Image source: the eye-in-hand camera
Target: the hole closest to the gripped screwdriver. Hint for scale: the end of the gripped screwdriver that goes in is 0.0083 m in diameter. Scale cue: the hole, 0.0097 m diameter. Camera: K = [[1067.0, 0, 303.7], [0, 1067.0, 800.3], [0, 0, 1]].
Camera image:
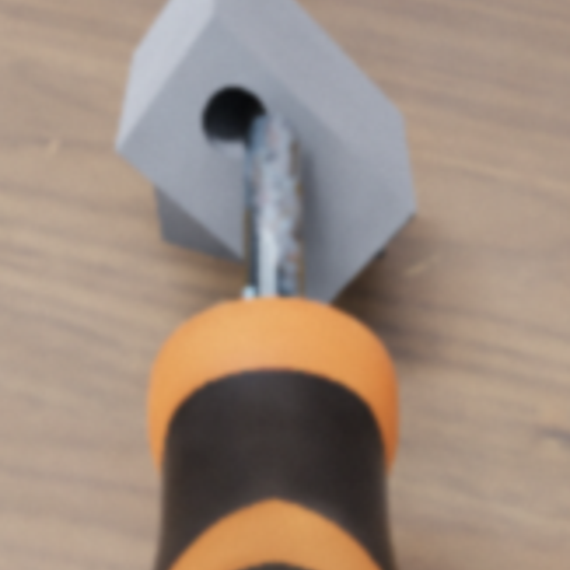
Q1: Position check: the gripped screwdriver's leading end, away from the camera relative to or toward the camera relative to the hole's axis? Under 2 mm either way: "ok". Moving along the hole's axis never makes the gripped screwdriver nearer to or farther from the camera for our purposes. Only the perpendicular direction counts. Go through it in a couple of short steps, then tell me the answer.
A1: Leading end at (272, 140), hole at (235, 123)
Gap along the axis ≈ 1.8 mm
Pushed straight in, it lands at (272, 135)
Its miss has a component of 9.2 px away from the camera
Scale that way ≈ 7.31 px/mm
Offset = 9.2 / 7.31 = 1.3 mm
Answer: ok

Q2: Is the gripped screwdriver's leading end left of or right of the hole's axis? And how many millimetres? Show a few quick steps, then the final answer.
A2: Leading end at (272, 140), hole at (235, 123)
Gap along the axis ≈ 1.8 mm
Pushed straight in, it lands at (272, 135)
Its miss has a component of 37.5 px right
Scale that way ≈ 6.73 px/mm
Offset = 37.5 / 6.73 = 5.6 mm
Answer: 5.6 mm right

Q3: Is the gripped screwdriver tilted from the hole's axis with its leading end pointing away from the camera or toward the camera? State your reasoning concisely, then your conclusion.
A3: Leading end at (272, 140)
50 mm back along its center line: (274, 398)
If it were straight, that would be at (270, 329)
The difference has a component of 72.8 px away from the camera
At about 7.24 px/mm, that's 72.8 / 7.24 = 10.1 mm
Its back end leans asin(10.1 / 50) = 12° that way, so its leading end points toward the camera
Answer: Toward
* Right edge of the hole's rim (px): (267, 125)
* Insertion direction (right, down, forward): [-0.01, -0.82, 0.58]
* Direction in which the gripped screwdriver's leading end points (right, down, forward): [-0.02, -0.92, 0.40]
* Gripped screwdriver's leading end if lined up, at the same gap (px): (234, 128)
